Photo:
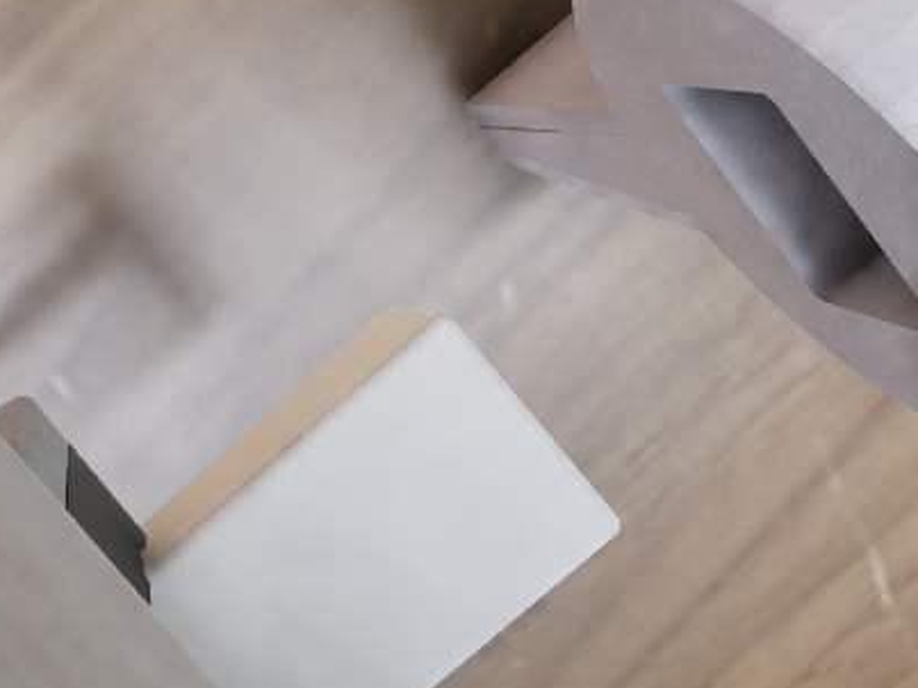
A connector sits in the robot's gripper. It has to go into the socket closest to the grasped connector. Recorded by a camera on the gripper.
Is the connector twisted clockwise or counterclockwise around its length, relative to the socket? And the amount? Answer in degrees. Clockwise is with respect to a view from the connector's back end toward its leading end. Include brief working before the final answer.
Across its leading end, its midline runs from (416, 304) to (590, 509)
Matched to the socket, that would run from (421, 306) to (583, 505)
So it's rolled about 7° counterclockwise
So: counterclockwise, 7°

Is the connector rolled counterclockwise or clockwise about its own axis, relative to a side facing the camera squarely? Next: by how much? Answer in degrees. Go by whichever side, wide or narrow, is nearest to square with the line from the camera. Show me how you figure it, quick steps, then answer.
Across its leading end, its midline runs from (416, 304) to (590, 509)
Square to the camera, that would run from (409, 307) to (601, 511)
So it's rolled about 17° clockwise
So: clockwise, 17°

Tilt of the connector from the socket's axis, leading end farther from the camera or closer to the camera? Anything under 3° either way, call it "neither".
farther

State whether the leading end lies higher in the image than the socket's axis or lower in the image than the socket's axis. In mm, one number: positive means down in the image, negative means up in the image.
-2.3

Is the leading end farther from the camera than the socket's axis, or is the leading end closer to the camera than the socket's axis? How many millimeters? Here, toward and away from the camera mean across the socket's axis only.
farther, 2.3 mm

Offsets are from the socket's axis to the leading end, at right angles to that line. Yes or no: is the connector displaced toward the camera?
No
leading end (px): (503, 407)
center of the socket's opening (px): (795, 206)
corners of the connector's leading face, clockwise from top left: (389, 300), (446, 309), (631, 527), (553, 493)
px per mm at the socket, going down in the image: 14.0
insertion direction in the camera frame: [0.76, -0.65, -0.09]
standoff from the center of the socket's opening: 25.2 mm
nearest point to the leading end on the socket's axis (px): (526, 428)
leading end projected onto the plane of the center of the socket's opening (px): (766, 190)
